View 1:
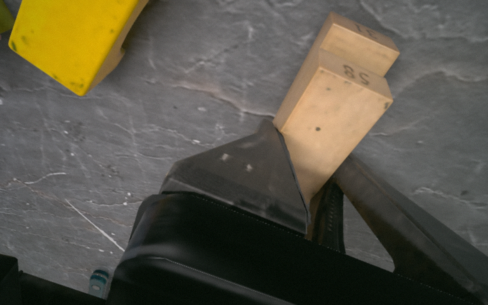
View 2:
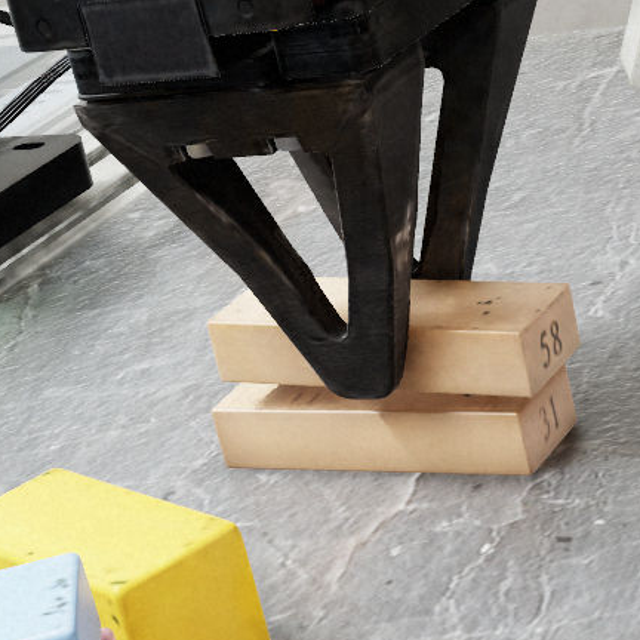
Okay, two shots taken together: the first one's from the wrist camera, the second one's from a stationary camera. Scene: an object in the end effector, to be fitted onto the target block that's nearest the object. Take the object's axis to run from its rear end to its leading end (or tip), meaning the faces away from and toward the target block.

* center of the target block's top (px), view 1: (312, 126)
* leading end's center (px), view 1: (297, 144)
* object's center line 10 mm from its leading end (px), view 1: (296, 161)
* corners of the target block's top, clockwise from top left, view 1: (332, 20), (402, 52), (297, 197), (247, 178)
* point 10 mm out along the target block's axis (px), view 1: (312, 140)
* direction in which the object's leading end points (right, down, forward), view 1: [0.16, -0.63, 0.76]
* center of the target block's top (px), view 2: (384, 385)
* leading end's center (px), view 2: (397, 364)
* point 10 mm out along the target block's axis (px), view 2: (373, 343)
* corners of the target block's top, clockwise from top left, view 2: (207, 410), (264, 359), (567, 358), (518, 414)
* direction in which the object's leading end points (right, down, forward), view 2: [0.19, 0.92, 0.36]
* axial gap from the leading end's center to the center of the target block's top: 6.3 mm
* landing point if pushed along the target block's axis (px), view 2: (404, 391)
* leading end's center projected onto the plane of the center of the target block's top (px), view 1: (298, 135)

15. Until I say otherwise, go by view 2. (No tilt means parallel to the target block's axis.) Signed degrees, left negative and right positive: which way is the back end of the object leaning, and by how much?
+1.7°

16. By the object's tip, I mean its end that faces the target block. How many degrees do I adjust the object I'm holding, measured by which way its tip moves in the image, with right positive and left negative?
1.7°

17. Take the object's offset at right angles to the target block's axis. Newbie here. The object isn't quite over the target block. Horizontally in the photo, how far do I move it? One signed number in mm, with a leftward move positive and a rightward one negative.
+3.9 mm

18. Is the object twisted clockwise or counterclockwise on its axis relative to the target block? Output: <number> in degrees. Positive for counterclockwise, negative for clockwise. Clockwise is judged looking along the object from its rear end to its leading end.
-1.2

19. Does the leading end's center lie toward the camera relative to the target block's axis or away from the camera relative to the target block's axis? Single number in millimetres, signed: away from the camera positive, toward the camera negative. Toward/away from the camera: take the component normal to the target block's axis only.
-5.9

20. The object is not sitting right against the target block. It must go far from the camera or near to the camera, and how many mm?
Far from the camera, by 5.9 mm.

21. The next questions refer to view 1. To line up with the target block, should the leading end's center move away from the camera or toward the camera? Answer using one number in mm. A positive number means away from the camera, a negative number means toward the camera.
-4.5

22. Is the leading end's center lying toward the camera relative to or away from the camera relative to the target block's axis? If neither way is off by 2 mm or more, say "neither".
away
